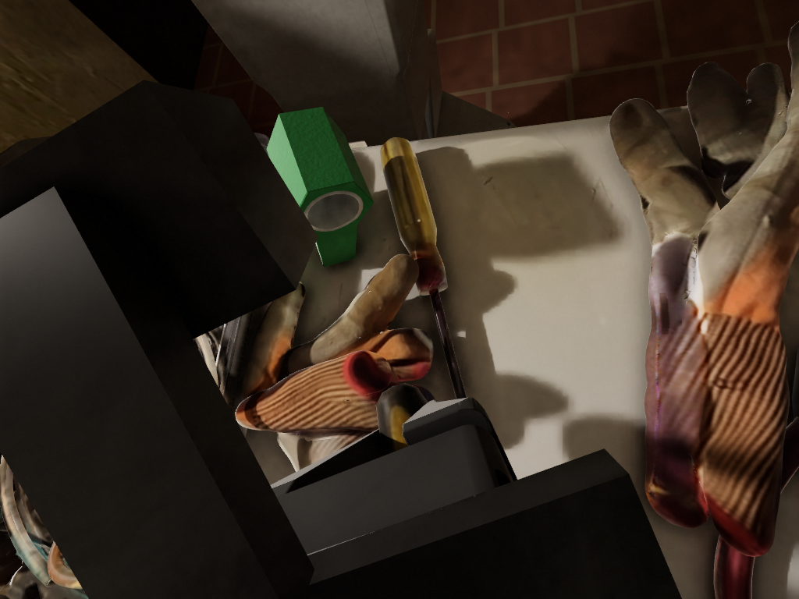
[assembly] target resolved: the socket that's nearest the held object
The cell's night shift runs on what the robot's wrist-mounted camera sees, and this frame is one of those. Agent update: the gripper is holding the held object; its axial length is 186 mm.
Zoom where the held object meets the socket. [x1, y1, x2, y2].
[170, 110, 540, 480]
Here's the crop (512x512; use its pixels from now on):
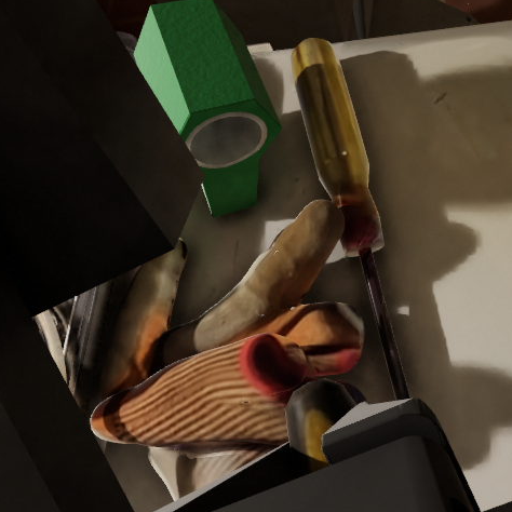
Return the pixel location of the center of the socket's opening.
[227, 142]
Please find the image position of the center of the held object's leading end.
[308, 382]
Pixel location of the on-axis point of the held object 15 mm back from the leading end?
[324, 424]
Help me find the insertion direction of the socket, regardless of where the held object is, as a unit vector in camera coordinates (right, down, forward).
[-0.37, -0.88, 0.29]
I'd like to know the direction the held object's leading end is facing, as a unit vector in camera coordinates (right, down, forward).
[-0.38, -0.87, 0.30]
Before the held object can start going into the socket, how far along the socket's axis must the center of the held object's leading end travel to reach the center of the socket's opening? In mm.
99.1 mm
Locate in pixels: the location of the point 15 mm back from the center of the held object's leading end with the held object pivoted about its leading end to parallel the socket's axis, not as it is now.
[324, 425]
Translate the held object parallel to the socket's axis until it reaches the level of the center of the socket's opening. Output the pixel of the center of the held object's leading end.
[221, 152]
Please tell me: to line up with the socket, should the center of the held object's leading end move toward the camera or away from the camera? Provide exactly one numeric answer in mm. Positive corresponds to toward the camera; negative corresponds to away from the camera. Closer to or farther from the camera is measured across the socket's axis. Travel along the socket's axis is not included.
5.5
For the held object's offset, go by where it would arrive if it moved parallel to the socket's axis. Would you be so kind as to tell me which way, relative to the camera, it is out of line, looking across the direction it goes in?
Away from the camera
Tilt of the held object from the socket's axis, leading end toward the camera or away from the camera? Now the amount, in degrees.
0°
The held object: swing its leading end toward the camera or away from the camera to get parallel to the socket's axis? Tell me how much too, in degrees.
0°
